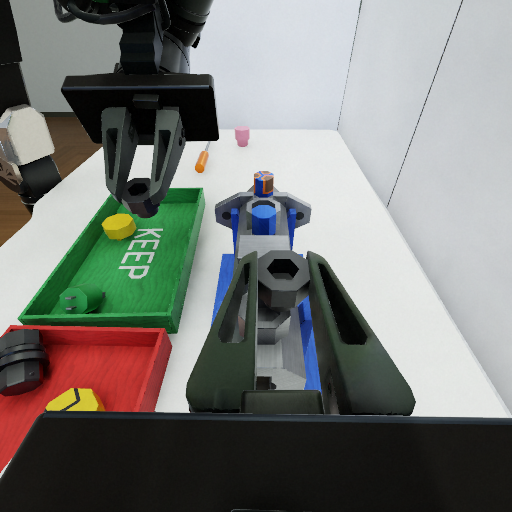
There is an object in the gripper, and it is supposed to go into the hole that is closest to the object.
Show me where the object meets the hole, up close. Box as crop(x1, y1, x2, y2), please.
crop(230, 240, 350, 360)
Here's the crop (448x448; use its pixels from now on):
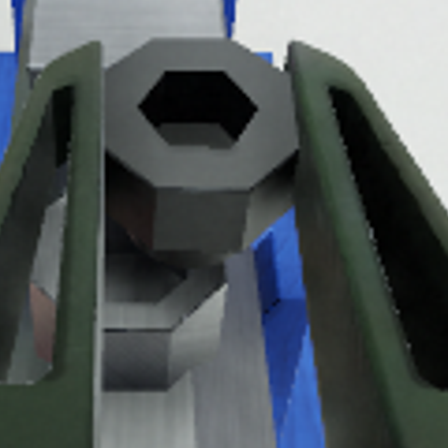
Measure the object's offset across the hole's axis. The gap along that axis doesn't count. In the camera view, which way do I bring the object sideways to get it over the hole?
To the left
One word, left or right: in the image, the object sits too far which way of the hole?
right
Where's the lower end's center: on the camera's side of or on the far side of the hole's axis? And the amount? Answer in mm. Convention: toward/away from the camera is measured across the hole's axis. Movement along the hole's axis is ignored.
Far side, 1.9 mm
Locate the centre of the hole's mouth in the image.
[127, 247]
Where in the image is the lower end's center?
[187, 216]
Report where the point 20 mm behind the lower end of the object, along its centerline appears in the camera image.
[197, 113]
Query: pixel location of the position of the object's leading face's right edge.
[251, 221]
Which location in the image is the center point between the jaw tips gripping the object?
[192, 78]
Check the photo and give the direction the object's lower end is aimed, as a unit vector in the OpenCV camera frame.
[0.00, 0.72, 0.69]
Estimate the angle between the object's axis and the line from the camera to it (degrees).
38°
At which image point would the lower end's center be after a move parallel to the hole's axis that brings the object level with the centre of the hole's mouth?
[185, 240]
